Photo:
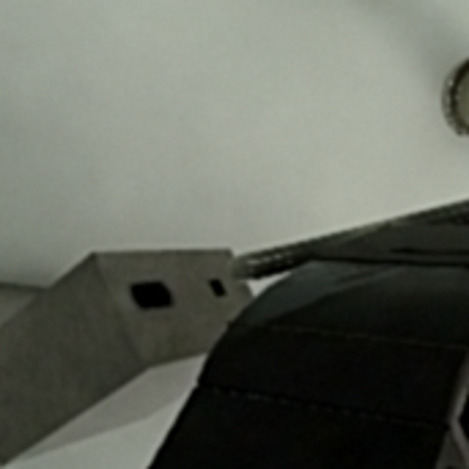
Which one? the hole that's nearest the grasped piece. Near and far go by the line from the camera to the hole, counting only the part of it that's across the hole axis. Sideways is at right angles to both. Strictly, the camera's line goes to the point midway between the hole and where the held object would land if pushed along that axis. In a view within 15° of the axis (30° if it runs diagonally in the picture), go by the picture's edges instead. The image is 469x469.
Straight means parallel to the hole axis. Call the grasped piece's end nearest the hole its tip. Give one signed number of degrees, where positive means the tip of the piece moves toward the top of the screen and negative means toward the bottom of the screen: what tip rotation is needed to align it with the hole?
-19
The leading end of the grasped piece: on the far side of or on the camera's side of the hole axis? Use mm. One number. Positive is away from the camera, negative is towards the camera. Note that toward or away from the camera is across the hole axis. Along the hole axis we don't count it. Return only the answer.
-4
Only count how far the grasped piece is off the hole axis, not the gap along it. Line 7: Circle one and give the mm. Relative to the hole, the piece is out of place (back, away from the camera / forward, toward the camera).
Forward, toward the camera, 4 mm
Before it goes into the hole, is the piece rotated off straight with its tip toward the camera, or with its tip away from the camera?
It's rotated with its tip toward the camera.
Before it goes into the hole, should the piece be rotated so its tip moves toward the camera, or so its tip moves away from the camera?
It should be rotated so its tip moves away from the camera.
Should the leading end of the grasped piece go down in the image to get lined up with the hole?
no
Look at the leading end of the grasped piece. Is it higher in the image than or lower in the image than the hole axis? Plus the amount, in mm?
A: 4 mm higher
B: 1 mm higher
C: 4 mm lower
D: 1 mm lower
C
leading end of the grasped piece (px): (230, 272)
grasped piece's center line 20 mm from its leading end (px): (351, 243)
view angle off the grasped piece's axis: 64°
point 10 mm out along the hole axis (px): (192, 265)
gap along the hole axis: 17 mm
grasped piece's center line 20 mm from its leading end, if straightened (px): (328, 203)
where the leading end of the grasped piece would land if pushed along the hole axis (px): (155, 324)
